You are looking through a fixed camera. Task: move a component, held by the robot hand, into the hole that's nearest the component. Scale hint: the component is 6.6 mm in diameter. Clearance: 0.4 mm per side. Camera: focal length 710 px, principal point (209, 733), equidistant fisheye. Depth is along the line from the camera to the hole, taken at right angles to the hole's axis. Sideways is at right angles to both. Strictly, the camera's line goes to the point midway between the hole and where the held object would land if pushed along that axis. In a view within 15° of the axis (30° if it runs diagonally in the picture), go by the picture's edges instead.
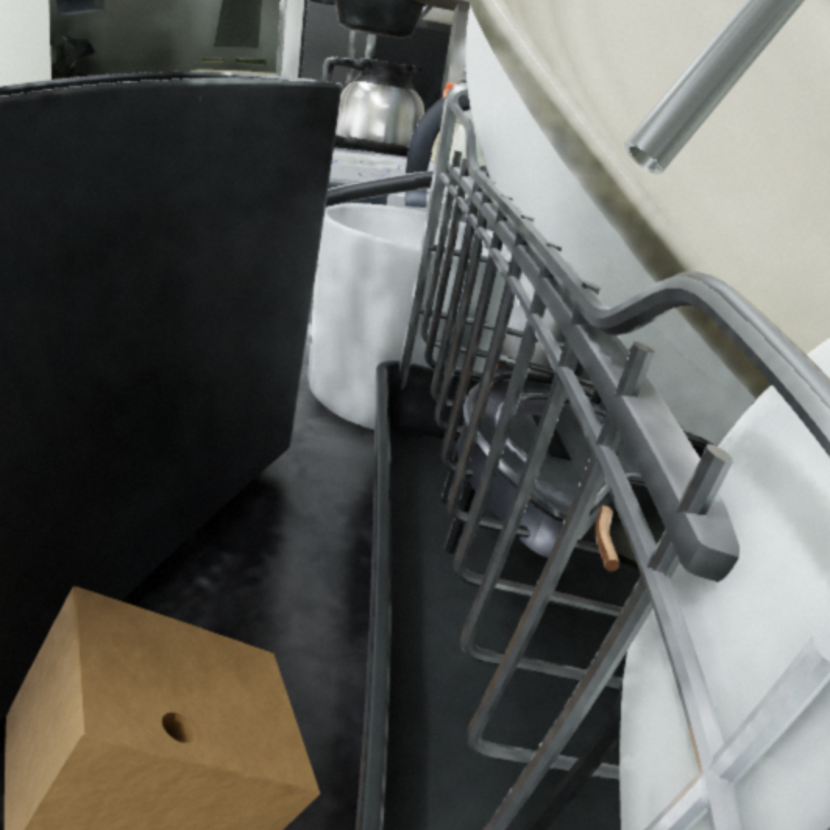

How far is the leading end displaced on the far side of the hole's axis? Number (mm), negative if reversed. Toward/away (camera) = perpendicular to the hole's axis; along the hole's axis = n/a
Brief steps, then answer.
Leading end at (643, 158), hole at (179, 727)
Gap along the axis ≈ 123.2 mm
Pushed straight in, it lands at (191, 729)
Its miss has a component of 6.0 px further from the camera
Scale that way ≈ 3.23 px/mm
Offset = 6.0 / 3.23 = 1.9 mm
Final answer: 1.9
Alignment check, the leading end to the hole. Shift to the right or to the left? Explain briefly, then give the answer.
Leading end at (643, 158), hole at (179, 727)
Gap along the axis ≈ 123.2 mm
Pushed straight in, it lands at (191, 729)
Its miss has a component of 10.6 px to the right
Scale that way ≈ 5.33 px/mm
Offset = 10.6 / 5.33 = 2.0 mm
Final answer: left
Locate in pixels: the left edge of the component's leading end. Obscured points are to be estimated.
(624, 142)
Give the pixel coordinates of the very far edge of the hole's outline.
(186, 718)
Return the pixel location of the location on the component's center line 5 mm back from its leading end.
(660, 136)
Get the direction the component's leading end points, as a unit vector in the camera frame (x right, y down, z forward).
[-0.53, 0.64, 0.56]
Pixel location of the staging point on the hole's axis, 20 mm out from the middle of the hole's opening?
(235, 653)
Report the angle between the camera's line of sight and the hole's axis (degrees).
52°
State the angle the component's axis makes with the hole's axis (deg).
3°
